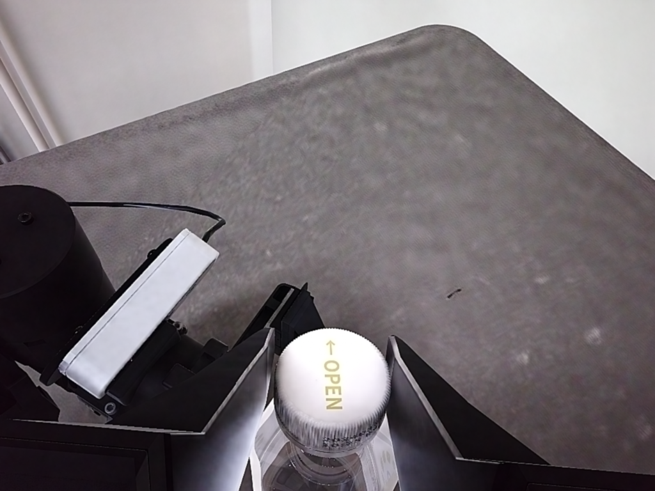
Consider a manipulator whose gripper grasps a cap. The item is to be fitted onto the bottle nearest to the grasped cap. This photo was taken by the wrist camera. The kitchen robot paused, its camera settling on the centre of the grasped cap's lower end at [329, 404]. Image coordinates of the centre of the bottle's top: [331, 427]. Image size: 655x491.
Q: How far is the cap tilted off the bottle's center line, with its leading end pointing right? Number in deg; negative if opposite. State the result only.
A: -1
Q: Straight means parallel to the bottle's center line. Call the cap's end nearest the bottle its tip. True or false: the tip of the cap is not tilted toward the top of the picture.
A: True
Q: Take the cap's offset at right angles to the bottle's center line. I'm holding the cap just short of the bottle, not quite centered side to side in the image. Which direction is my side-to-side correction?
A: Rightward.
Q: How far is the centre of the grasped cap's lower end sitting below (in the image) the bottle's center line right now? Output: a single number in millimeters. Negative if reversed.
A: 1.5
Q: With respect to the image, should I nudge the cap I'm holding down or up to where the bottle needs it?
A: up
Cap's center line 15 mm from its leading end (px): [333, 373]
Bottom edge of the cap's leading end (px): [330, 458]
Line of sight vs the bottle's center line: 14 deg
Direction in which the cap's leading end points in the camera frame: [-0.07, 0.74, 0.67]
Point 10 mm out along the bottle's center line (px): [333, 419]
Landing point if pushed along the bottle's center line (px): [324, 431]
